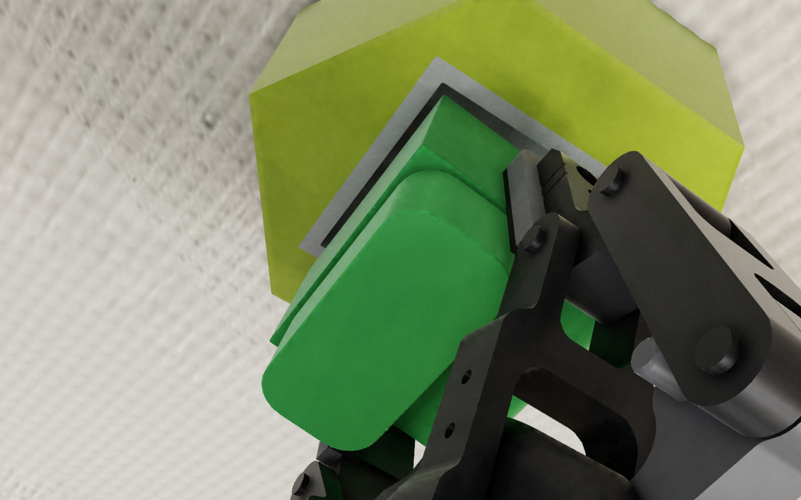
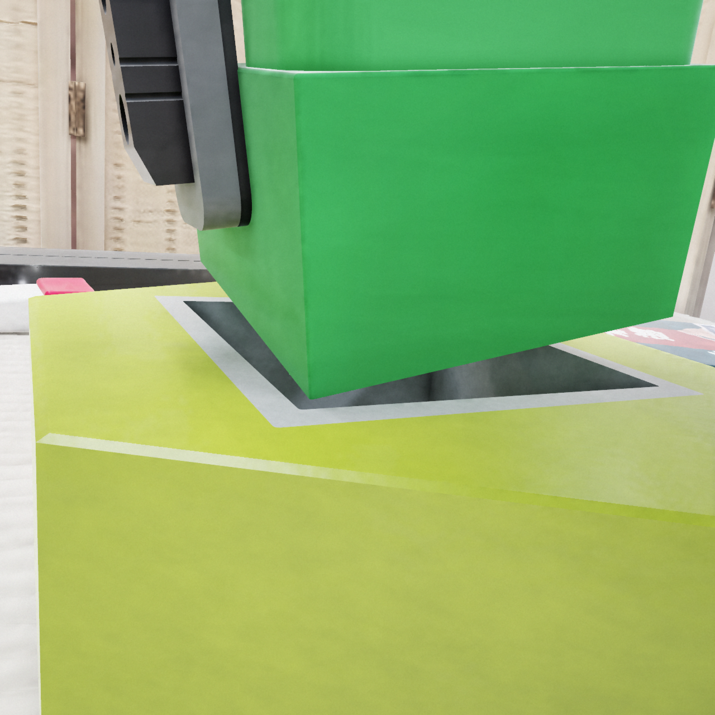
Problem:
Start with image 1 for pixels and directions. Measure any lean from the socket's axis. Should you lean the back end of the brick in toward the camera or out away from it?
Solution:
away
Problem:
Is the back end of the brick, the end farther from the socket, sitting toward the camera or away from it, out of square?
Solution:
Toward the camera
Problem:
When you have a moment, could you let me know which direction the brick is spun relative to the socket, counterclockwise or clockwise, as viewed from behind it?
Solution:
Clockwise
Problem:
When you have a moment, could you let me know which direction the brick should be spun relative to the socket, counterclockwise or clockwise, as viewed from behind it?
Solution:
Counterclockwise
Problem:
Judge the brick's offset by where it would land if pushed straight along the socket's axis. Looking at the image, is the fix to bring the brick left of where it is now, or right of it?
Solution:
The fix is to bring it right.
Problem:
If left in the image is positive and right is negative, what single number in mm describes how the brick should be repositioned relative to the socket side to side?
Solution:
-1 mm
